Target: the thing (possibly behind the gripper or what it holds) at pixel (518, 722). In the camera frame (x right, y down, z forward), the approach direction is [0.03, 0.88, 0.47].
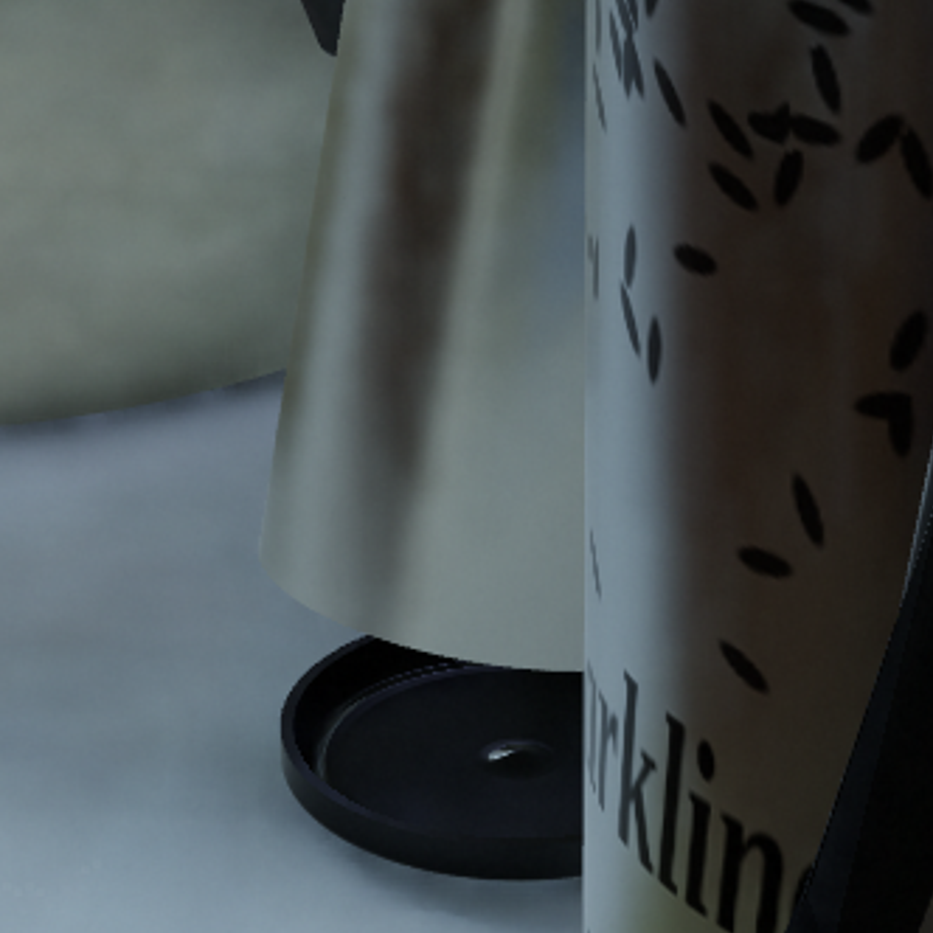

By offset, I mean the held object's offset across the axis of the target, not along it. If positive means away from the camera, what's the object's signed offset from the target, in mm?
-2.1 mm
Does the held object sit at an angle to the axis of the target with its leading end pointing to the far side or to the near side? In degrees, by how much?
Near side, 8 degrees
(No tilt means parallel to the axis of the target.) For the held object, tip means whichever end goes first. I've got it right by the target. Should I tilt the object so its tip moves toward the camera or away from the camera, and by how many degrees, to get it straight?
Tip away from the camera, 8°
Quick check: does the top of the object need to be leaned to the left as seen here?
Yes.
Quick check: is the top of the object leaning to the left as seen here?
No.
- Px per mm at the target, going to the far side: 7.2
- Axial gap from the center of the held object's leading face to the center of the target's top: 12.1 mm
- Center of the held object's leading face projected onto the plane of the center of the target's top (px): (488, 737)
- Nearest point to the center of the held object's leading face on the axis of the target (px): (518, 567)
